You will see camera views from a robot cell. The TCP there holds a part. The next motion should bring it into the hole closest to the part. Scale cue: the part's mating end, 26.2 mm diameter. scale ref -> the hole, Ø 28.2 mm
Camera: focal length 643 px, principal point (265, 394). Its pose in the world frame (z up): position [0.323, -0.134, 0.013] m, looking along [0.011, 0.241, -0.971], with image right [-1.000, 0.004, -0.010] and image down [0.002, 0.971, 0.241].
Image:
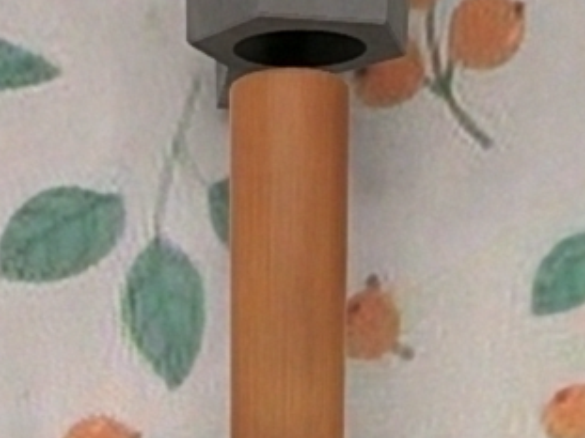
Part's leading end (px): (289, 86)
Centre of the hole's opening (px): (299, 50)
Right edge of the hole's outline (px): (368, 50)
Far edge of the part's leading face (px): (290, 104)
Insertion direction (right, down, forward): [0.01, -0.97, -0.24]
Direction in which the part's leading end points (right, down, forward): [0.01, -0.99, -0.16]
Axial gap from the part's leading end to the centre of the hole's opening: 6.7 mm
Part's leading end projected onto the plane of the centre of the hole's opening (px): (290, 51)
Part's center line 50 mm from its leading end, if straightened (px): (286, 325)
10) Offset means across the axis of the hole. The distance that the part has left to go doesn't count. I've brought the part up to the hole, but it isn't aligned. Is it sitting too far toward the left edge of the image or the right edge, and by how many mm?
The left edge, 1.8 mm
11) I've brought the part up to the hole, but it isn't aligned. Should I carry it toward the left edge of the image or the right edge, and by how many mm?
The right edge, 1.8 mm
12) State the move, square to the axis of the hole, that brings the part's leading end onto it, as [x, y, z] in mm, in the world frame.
[-1.8, 0.0, 1.0]
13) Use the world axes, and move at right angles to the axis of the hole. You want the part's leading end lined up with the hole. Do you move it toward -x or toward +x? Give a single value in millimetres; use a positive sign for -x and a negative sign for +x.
1.8
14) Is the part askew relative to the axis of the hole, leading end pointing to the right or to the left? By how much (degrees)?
0°
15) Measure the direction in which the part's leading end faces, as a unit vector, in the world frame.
[-0.01, -1.00, -0.08]
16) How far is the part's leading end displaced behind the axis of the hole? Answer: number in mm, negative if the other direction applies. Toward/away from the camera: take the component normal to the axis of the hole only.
1.0
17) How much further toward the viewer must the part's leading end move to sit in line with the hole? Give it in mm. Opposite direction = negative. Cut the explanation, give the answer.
1.0
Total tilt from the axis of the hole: 5°
